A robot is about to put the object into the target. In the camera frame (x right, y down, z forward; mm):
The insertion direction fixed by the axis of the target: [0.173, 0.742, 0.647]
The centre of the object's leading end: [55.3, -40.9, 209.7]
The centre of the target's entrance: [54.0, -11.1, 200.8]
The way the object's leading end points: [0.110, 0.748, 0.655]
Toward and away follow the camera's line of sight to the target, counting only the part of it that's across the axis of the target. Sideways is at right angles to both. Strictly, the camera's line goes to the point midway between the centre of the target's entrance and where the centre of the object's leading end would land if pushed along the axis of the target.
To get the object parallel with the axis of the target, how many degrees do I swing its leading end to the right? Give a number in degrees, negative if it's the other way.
4
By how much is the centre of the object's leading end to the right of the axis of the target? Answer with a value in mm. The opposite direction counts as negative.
-1.1
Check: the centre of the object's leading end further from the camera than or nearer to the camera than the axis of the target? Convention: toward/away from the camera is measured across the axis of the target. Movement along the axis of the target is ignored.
further
